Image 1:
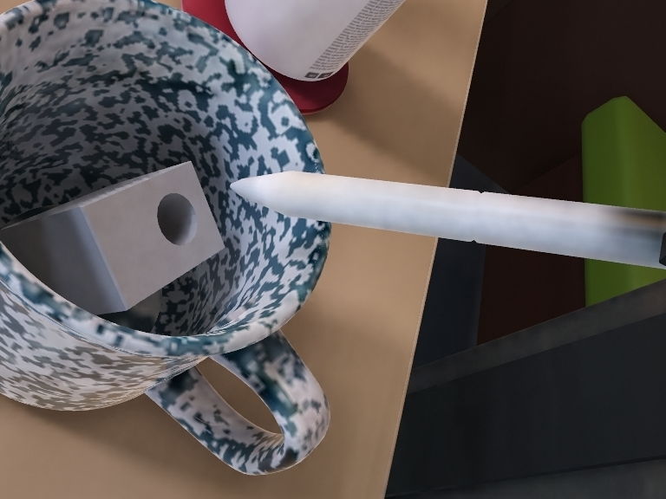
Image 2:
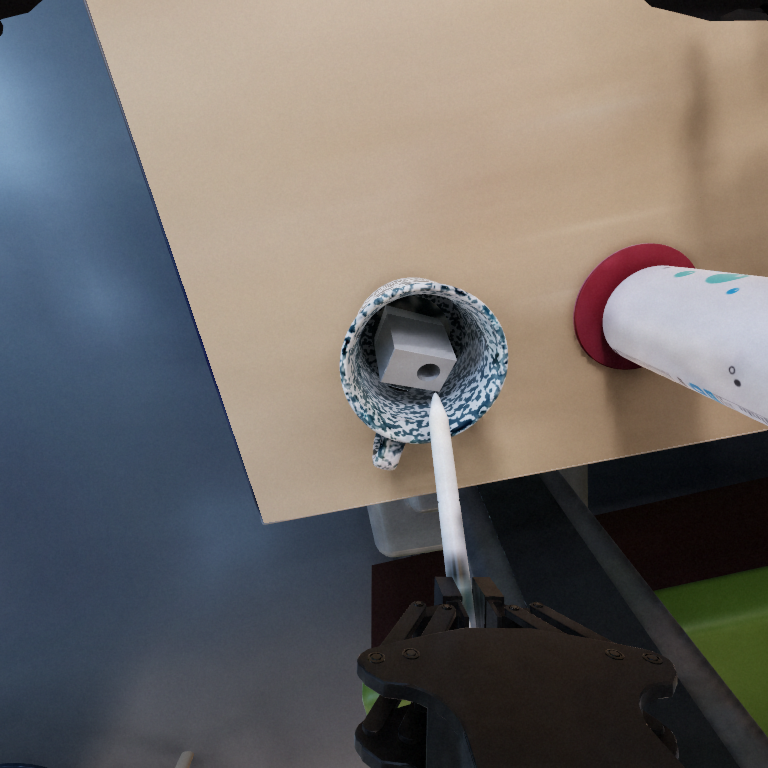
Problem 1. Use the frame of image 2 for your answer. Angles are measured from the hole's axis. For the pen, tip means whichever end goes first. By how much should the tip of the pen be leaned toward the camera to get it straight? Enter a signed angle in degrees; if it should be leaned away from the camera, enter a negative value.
-18°
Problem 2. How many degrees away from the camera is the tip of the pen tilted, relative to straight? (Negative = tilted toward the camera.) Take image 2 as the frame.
-18°
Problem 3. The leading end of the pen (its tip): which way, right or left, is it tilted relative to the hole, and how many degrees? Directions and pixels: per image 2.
Right, 8°
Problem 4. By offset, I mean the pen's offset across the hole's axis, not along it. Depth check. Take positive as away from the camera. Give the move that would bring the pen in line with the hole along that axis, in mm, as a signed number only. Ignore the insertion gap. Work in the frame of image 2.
+6.3
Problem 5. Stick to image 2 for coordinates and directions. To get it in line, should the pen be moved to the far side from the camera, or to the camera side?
To the far side from the camera, 6.3 mm.
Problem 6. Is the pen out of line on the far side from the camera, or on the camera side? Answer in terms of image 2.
On the camera side, 6.3 mm.
